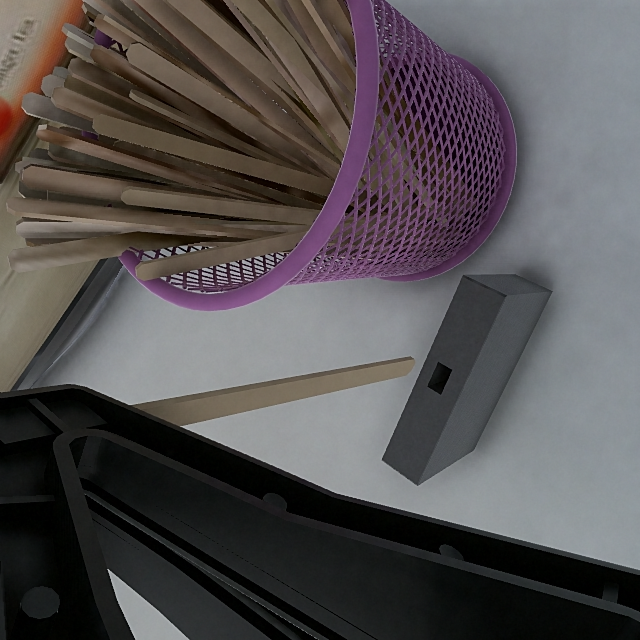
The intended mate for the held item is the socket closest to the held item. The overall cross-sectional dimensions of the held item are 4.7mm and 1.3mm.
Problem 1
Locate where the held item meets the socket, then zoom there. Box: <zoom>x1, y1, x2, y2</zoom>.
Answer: <zoom>320, 280, 490, 450</zoom>
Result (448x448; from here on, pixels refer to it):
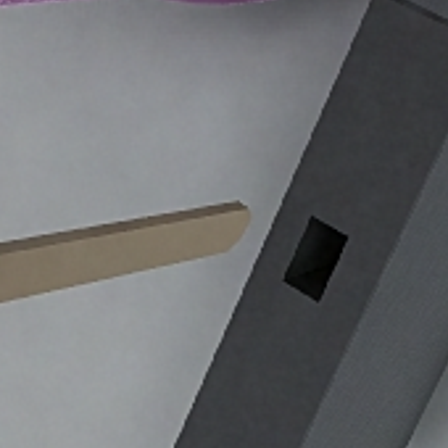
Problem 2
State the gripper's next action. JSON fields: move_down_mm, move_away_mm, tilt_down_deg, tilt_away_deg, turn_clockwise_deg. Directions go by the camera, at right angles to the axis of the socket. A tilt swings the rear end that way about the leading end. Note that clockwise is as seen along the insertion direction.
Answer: {"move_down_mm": 5.3, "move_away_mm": 6.0, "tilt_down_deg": 2, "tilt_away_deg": -1, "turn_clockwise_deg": -4}
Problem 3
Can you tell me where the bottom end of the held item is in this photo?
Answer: [240, 224]
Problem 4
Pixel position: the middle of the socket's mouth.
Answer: [315, 259]
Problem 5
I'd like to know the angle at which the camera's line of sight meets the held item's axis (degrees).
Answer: 29.3
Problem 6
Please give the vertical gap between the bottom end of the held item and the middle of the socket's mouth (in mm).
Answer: 24.4
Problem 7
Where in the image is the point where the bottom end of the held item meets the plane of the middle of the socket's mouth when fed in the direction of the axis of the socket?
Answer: [349, 195]
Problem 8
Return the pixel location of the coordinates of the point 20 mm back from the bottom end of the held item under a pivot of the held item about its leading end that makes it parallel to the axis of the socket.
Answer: [126, 255]
